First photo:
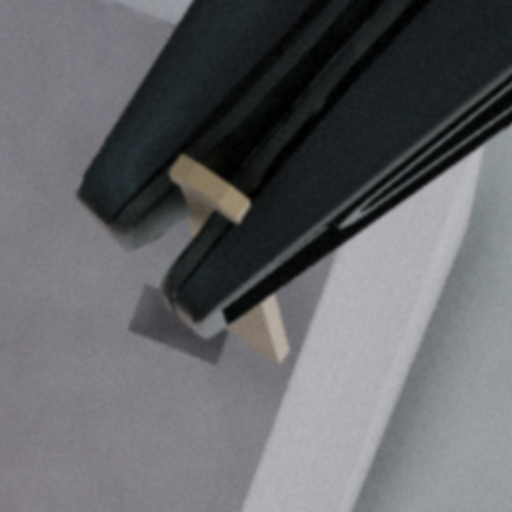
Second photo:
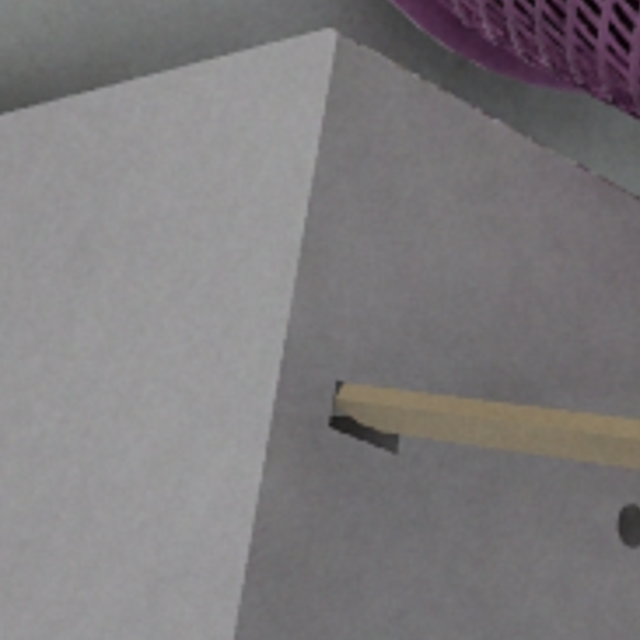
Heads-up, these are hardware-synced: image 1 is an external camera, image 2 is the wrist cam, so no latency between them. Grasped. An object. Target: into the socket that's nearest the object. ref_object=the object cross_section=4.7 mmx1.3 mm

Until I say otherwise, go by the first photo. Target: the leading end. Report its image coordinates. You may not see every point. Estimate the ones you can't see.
(258, 340)

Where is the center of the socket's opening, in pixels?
(180, 324)

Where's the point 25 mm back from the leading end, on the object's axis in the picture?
(248, 311)

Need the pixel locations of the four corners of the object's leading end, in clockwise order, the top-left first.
(236, 315), (289, 351), (279, 366), (226, 330)

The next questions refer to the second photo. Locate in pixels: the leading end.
(350, 405)

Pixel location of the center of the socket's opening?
(367, 417)

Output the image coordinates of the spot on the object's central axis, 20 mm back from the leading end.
(521, 428)

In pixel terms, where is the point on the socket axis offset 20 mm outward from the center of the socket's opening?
(562, 392)

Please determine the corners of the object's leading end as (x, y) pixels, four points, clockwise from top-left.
(331, 381), (377, 414), (369, 429), (323, 397)

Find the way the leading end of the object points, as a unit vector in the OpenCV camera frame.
[-0.66, -0.11, 0.74]

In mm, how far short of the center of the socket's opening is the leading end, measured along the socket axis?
5.7 mm

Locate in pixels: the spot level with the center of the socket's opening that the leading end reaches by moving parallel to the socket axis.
(297, 412)

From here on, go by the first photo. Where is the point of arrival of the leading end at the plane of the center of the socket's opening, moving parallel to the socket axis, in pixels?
(272, 335)

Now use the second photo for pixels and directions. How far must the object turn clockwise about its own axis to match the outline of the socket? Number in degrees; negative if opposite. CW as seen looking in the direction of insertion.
-13.0

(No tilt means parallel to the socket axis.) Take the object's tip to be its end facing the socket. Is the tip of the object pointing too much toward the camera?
No

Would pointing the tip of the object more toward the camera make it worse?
No

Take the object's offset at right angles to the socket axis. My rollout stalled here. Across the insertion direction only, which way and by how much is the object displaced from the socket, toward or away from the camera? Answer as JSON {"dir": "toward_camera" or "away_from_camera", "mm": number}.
{"dir": "toward_camera", "mm": 6.9}

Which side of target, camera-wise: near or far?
Near.

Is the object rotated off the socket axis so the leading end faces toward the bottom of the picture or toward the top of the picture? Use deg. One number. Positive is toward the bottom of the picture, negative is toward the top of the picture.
-8.6

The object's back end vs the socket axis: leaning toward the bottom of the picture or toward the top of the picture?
down

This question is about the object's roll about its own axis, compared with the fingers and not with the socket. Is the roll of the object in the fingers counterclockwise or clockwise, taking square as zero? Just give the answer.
counterclockwise

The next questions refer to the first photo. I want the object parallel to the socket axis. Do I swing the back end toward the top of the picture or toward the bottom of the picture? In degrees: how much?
9.0 degrees down

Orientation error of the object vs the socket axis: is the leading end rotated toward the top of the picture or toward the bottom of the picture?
down
